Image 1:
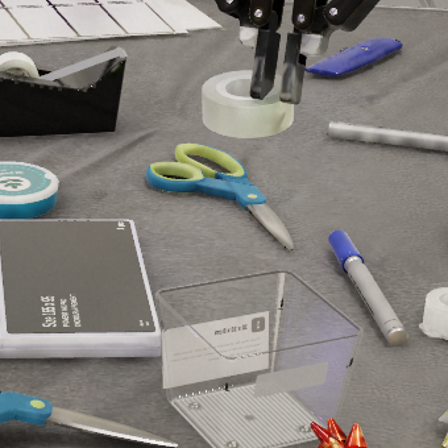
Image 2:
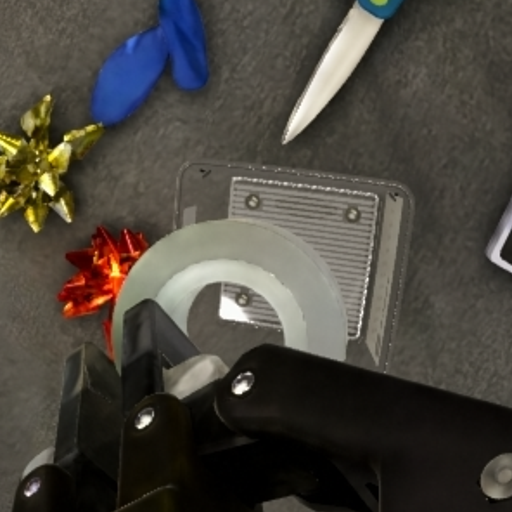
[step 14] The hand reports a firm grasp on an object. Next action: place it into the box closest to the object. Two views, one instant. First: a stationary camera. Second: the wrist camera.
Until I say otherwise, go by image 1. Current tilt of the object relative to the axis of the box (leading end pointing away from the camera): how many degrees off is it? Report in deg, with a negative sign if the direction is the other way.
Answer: +4
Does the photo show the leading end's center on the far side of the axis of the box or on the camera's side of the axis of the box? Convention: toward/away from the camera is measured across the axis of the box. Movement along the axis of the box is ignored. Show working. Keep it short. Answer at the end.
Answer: Image 1: leading end at (248, 119), box at (258, 311)
Image 2: leading end at (239, 328), box at (283, 289)
Let g be the gap along the axis, d the offset away from image 1's camera, and s the offset to the right in image 1
s ≈ -15.1 mm
In image 1 it looks 110.6 mm out along the axis: 0.9 g + 0.45 d = 110.6
In image 2 it looks -5.9 mm across the axis (right is positive): 0.97 d - 0.24 s = -5.9
Solving: g = 127.8 mm, d = -9.8 mm
Answer: Camera's side
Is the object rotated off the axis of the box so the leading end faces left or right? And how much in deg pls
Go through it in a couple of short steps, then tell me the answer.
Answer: Leading end at (248, 119)
10 mm back along its center line: (248, 103)
If it were straight, that would be at (249, 102)
The difference has a component of 1.2 px left
At about 1.73 px/mm, that's 1.2 / 1.73 = 0.7 mm
Its rear end leans asin(0.7 / 10) = 4° that way, so its leading end points right
Answer: Right, 4 degrees
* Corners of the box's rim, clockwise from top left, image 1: (155, 291), (287, 268), (364, 332), (226, 358)
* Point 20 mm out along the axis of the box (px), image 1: (260, 282)
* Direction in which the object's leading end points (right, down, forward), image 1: [0.01, 0.85, 0.52]
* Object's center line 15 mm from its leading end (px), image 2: (228, 339)
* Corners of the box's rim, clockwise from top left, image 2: (182, 162), (411, 189), (375, 413), (163, 377)
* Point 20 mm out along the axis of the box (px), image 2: (278, 299)
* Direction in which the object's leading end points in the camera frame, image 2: [0.37, -0.13, 0.92]
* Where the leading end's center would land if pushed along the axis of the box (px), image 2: (286, 246)
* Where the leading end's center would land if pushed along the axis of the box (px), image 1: (233, 316)
